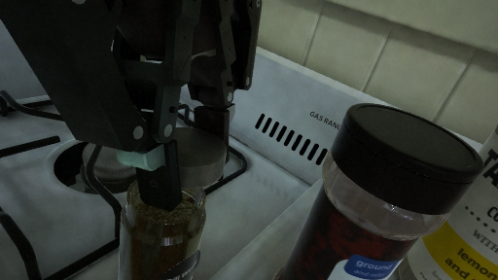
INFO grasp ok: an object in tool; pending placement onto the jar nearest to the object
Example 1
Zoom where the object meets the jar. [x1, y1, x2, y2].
[90, 90, 270, 270]
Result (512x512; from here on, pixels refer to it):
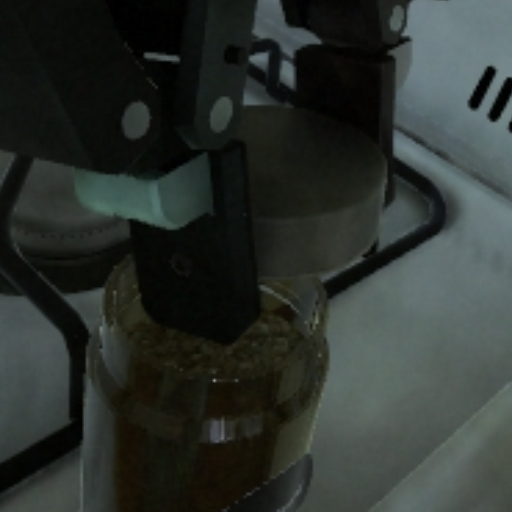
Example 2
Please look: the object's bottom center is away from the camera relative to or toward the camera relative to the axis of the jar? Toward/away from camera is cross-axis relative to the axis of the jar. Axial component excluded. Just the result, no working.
away
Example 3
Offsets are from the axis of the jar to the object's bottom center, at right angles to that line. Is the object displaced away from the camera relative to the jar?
Yes
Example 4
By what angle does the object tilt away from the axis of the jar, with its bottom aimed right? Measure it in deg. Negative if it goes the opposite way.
5
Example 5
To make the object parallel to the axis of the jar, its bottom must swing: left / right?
left
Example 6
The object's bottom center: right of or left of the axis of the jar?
right
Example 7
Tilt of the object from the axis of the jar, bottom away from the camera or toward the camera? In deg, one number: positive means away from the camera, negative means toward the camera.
-3
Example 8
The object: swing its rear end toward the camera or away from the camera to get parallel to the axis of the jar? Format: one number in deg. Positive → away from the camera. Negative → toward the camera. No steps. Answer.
-3
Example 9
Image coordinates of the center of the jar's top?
(220, 296)
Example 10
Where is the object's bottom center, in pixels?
(269, 213)
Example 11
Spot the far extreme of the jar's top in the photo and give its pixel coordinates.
(232, 228)
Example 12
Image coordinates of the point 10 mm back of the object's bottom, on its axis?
(272, 170)
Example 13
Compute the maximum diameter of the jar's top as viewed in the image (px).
226
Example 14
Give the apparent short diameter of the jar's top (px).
151
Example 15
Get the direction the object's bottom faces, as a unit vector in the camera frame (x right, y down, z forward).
[-0.15, 0.88, 0.46]
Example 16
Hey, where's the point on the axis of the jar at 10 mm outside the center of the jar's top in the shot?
(226, 253)
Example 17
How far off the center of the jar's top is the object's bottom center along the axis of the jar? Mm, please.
2.9 mm
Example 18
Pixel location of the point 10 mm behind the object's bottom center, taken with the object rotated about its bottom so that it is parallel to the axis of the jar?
(276, 172)
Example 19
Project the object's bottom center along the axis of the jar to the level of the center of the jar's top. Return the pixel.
(267, 224)
